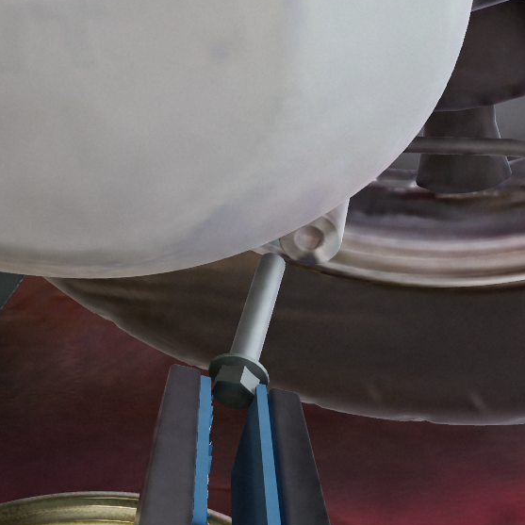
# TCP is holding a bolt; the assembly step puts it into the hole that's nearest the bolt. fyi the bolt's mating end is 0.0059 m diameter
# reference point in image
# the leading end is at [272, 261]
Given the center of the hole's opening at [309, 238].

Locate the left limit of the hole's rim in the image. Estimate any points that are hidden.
[296, 235]
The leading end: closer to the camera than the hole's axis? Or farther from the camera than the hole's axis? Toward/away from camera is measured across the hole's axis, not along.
Closer
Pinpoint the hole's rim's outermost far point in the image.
[306, 250]
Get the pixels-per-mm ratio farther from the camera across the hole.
3.6
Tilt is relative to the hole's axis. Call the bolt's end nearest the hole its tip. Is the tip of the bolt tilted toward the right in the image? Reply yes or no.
yes
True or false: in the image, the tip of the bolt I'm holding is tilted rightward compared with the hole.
True
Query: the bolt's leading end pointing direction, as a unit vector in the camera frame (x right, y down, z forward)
[0.26, -0.64, 0.72]
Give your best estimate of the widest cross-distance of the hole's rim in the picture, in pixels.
27
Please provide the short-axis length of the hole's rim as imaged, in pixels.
23
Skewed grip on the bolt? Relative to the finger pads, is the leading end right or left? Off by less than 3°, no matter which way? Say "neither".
Right
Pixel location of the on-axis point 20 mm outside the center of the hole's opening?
[300, 283]
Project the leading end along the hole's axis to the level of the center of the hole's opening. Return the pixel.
[282, 225]
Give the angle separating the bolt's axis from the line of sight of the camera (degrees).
43
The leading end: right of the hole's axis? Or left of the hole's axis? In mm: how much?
7.1 mm left
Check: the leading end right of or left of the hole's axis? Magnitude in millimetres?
7.1 mm left
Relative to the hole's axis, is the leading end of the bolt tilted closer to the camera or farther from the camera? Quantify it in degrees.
11° closer
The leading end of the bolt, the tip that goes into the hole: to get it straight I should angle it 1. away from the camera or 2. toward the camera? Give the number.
1
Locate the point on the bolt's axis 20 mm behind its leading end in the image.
[253, 324]
